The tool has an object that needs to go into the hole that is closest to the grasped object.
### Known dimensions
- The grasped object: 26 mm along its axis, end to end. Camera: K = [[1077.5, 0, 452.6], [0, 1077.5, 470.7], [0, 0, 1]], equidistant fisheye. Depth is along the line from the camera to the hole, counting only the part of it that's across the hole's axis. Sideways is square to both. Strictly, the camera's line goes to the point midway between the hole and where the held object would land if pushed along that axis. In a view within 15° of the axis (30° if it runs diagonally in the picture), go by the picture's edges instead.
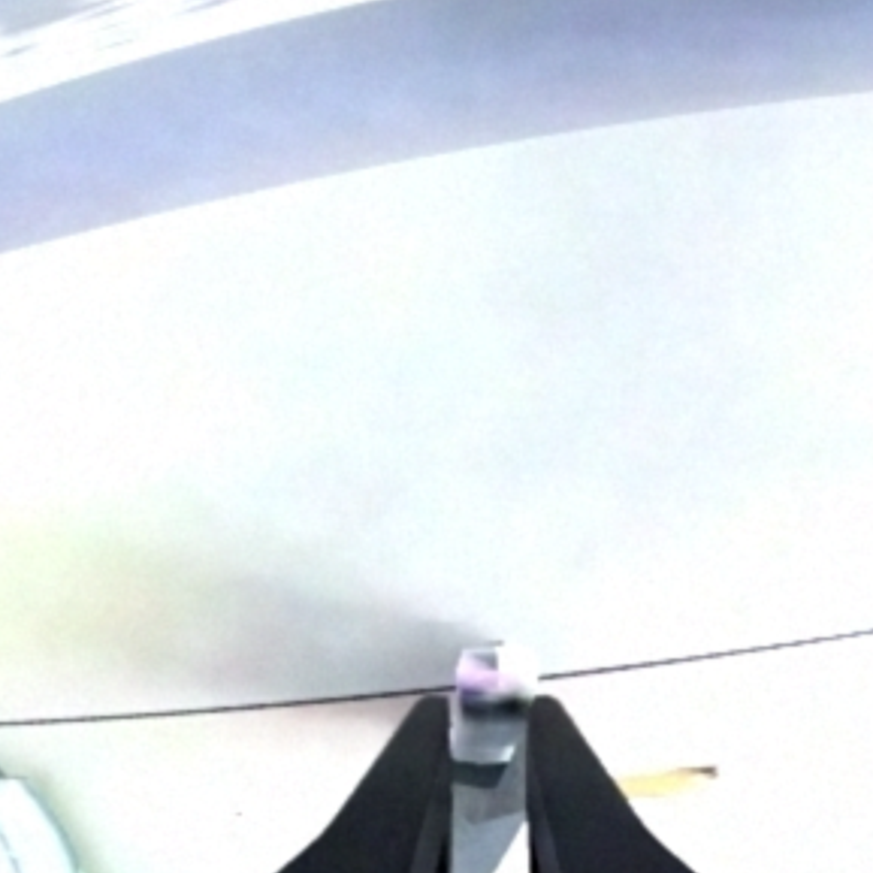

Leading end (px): (481, 743)
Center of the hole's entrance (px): (481, 767)
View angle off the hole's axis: 30°
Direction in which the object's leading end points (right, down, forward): [-0.03, 0.50, 0.86]
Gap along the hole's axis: 0.8 mm
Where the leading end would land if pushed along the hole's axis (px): (479, 747)
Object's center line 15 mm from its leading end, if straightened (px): (510, 675)
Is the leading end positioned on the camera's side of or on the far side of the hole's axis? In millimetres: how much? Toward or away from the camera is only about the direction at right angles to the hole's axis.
2.5 mm to the far side
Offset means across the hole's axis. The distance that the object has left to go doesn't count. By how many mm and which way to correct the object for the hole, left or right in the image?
1.2 mm right
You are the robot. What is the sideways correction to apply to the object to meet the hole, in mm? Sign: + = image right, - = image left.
+1.2 mm
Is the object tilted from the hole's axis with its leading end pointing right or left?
Right
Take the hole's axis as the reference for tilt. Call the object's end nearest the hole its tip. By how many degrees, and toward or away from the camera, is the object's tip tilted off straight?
16 degrees, away from the camera.
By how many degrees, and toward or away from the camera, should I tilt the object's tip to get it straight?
16 degrees, toward the camera.
